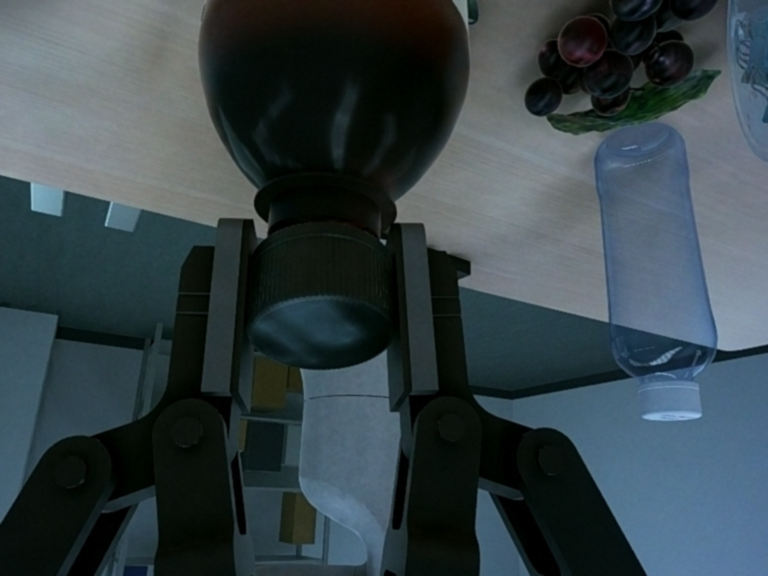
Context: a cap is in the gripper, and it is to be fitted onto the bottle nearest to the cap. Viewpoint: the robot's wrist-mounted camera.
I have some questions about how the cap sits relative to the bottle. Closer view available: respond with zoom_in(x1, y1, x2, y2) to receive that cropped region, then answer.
zoom_in(150, 70, 470, 390)
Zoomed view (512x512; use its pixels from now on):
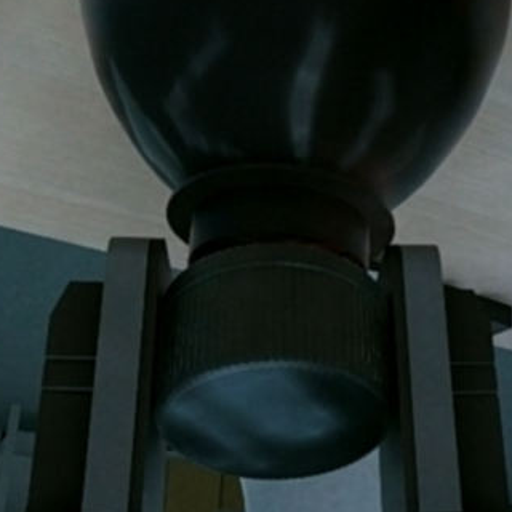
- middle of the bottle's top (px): (281, 228)
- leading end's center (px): (276, 317)
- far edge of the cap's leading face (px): (273, 380)
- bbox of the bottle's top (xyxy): [165, 169, 395, 274]
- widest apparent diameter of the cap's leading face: 227 px
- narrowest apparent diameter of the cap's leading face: 138 px
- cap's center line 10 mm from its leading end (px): (275, 379)
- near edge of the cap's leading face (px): (279, 242)
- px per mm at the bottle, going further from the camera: 3.2
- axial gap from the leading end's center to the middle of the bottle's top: 13.5 mm
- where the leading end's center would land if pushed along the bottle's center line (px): (282, 228)
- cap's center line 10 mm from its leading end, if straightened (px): (271, 388)

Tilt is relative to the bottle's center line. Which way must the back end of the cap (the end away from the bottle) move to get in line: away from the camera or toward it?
Away from the camera

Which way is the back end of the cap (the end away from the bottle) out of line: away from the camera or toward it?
Toward it

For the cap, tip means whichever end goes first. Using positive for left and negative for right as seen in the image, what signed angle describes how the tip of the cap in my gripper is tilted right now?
3°

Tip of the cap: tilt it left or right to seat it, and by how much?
Right by 3°

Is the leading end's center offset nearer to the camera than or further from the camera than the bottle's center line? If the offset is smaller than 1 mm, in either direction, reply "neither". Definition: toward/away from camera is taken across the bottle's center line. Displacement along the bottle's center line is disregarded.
neither

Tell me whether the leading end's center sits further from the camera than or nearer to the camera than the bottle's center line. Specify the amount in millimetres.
0.2 mm further
